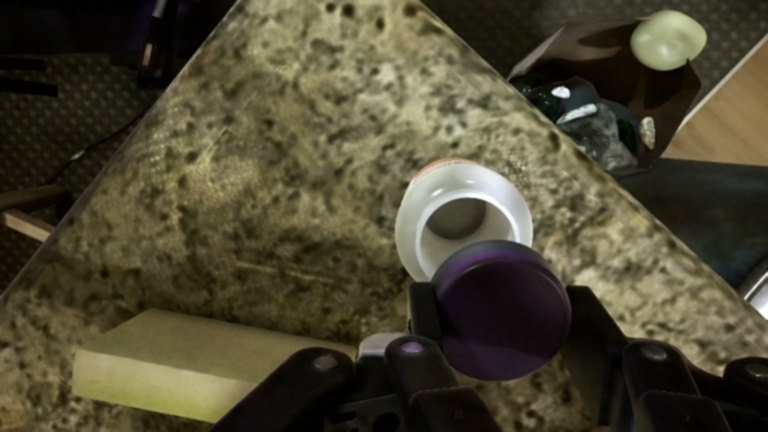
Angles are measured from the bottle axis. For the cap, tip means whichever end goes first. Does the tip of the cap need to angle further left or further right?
Further right
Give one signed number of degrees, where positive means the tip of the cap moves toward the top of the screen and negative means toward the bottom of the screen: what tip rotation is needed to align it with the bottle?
-12
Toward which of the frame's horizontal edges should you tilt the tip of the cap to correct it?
Toward the bottom edge
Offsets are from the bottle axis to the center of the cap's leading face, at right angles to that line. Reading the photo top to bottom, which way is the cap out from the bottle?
Toward the bottom
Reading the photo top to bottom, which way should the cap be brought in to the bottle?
Toward the top
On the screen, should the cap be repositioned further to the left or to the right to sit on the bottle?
It should be repositioned further to the left.
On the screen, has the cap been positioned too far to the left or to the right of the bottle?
It has been positioned too far to the right.
